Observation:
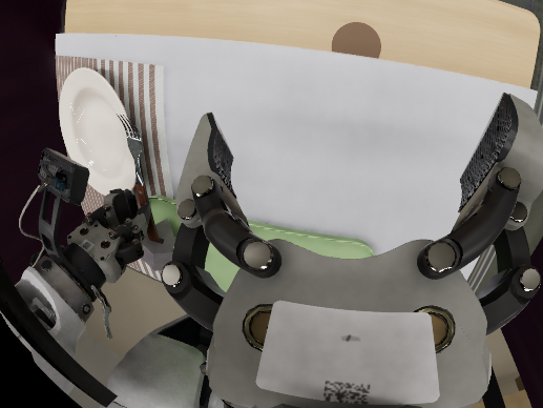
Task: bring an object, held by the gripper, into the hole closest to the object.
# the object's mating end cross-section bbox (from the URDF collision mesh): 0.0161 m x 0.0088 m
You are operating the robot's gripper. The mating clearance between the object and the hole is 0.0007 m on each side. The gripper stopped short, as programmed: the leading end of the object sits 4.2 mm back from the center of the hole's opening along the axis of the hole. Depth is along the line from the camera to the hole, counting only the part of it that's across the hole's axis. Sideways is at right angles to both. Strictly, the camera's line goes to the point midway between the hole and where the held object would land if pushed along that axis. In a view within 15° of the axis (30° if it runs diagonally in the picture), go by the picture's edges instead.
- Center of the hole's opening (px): (158, 240)

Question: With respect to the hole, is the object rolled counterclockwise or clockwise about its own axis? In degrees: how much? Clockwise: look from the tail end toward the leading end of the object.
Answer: Hard to tell from this view: somewhere between 26° clockwise and 6° counterclockwise. A closer look or another angle would help.

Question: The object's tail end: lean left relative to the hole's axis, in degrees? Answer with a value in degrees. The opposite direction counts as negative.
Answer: +11

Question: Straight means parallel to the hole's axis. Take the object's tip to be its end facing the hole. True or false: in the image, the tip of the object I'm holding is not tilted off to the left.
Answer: True
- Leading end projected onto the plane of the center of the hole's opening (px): (154, 242)
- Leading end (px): (154, 240)

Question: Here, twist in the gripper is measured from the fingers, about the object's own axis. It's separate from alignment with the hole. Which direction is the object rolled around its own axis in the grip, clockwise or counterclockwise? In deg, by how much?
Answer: Unclear from this view: somewhere between 3° counterclockwise and 34° counterclockwise. A closer look or another angle would help.
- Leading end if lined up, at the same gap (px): (158, 238)
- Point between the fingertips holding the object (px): (144, 204)

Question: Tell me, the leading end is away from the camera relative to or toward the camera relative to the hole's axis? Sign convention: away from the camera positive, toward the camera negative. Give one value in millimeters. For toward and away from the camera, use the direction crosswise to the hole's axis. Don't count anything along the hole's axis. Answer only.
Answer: -4.5

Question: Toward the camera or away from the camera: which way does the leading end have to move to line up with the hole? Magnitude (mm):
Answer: Away, 4.5 mm

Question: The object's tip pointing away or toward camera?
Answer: toward

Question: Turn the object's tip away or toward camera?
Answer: away
